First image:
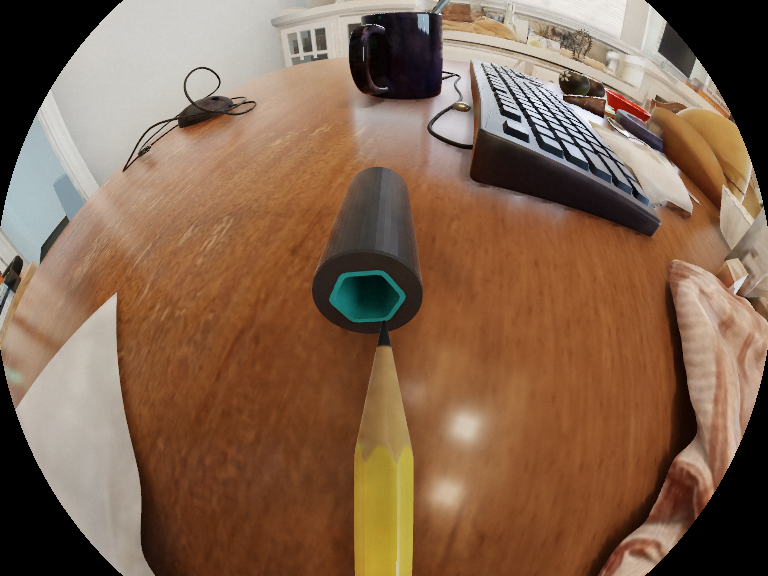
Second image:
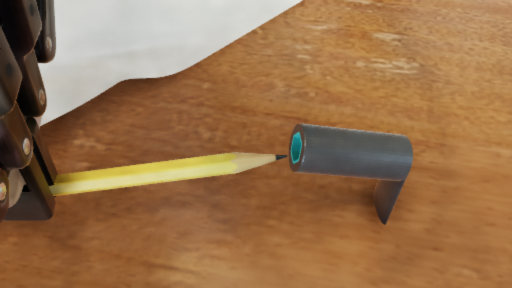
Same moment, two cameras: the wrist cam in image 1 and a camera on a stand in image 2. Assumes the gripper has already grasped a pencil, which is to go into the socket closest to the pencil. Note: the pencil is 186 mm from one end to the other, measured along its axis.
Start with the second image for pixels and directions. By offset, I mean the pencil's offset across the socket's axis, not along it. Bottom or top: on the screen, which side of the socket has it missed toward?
bottom

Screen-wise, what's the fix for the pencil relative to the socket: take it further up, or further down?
Take it further up on the screen.

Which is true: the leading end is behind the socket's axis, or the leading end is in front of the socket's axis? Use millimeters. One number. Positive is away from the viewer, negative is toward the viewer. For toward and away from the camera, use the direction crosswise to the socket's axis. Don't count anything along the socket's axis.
-0.4

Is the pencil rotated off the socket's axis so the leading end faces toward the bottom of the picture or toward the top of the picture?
Up

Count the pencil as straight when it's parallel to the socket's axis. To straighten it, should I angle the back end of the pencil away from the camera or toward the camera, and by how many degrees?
Toward the camera, 16 degrees

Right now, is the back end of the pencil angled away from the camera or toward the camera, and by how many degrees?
Away from the camera, 16 degrees
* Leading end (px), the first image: (384, 319)
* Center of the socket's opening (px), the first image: (366, 298)
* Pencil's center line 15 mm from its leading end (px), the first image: (383, 422)
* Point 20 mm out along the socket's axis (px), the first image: (355, 427)
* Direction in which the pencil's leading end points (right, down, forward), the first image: [0.00, -0.88, 0.48]
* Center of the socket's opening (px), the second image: (296, 147)
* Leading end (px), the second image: (287, 156)
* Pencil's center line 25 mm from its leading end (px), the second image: (217, 164)
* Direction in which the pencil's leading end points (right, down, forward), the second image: [0.99, -0.13, -0.04]
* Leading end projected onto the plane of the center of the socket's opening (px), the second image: (295, 156)
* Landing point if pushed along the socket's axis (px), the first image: (384, 306)

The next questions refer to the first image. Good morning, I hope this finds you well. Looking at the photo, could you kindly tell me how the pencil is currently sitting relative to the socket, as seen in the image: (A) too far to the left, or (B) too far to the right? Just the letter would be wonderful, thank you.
B

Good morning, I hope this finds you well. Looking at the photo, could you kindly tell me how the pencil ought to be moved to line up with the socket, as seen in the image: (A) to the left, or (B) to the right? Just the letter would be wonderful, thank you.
A
